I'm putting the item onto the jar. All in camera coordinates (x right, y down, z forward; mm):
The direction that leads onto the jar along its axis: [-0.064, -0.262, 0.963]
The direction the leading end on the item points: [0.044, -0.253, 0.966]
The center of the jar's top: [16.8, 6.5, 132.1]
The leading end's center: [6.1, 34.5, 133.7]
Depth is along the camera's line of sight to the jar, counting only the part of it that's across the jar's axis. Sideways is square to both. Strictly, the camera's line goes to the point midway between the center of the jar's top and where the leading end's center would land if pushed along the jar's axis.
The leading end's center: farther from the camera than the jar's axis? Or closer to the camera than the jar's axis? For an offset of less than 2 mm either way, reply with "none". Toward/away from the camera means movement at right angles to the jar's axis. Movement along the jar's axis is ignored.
farther
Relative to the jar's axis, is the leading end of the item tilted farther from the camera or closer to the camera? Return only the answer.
farther
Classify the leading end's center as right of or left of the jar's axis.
left
